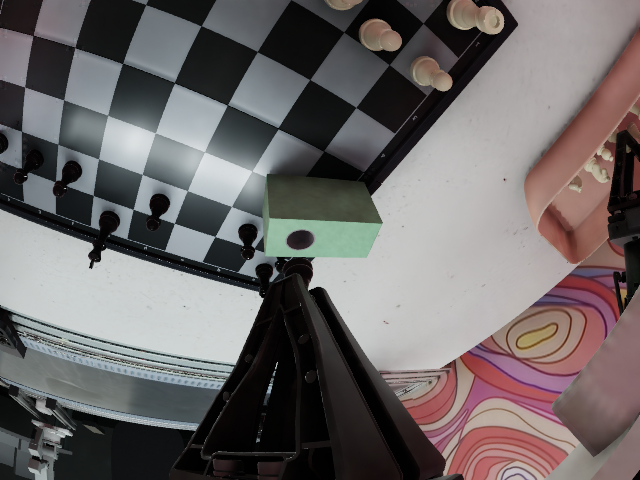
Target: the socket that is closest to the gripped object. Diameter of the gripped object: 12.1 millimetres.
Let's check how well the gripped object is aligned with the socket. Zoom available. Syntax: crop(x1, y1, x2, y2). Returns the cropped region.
crop(230, 160, 350, 280)
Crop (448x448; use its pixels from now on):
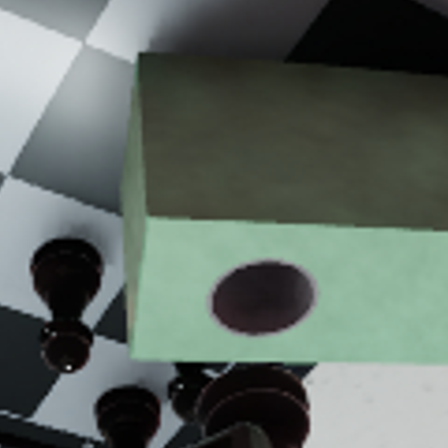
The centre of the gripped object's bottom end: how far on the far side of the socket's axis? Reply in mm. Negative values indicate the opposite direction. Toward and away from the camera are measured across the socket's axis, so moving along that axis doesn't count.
-10
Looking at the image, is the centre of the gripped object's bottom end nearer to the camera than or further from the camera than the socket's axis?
nearer
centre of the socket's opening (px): [262, 299]
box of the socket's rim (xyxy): [211, 261, 313, 334]
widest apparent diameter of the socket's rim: 103 px
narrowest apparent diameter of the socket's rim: 71 px
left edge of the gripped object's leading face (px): [196, 410]
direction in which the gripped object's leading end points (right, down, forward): [-0.19, -0.69, 0.70]
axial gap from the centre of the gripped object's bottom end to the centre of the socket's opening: 24 mm
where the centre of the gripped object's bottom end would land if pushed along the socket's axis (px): [229, 249]
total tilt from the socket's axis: 2°
